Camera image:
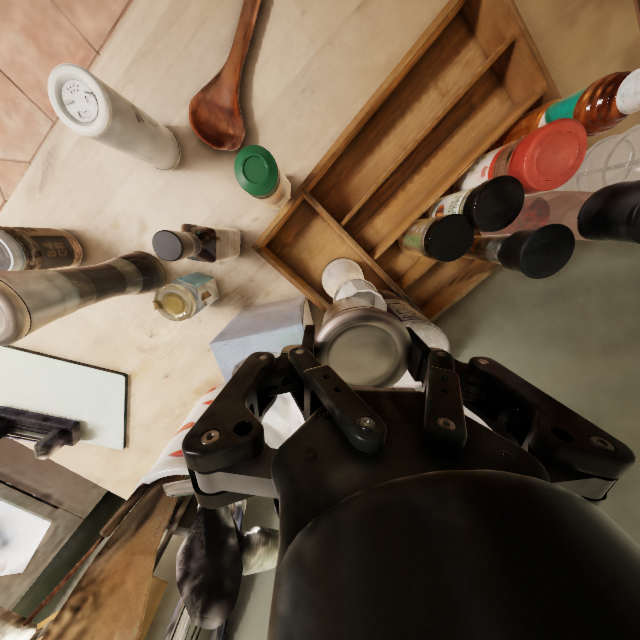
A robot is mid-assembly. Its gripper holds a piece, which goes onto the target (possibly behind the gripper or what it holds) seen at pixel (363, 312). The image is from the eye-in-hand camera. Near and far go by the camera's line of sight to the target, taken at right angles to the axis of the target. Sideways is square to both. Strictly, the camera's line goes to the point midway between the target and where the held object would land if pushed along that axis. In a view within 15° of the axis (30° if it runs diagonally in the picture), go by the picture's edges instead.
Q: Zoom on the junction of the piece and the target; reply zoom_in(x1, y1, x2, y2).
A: zoom_in(290, 280, 410, 400)
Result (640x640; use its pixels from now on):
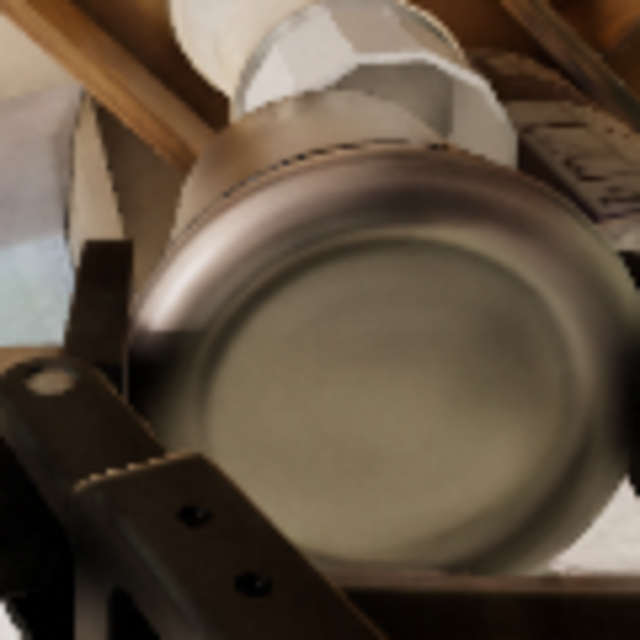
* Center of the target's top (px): [391, 175]
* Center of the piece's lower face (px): [321, 228]
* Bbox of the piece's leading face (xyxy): [176, 88, 466, 357]
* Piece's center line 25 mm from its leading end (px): [343, 290]
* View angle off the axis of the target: 23°
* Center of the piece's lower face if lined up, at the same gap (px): [396, 183]
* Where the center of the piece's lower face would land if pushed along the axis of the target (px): [318, 220]

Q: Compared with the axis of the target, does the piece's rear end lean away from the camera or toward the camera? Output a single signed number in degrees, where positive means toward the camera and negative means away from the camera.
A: 1

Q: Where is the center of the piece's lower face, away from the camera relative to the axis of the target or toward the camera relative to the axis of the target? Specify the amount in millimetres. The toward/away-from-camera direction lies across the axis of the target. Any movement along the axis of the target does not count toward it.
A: Away, 1.3 mm
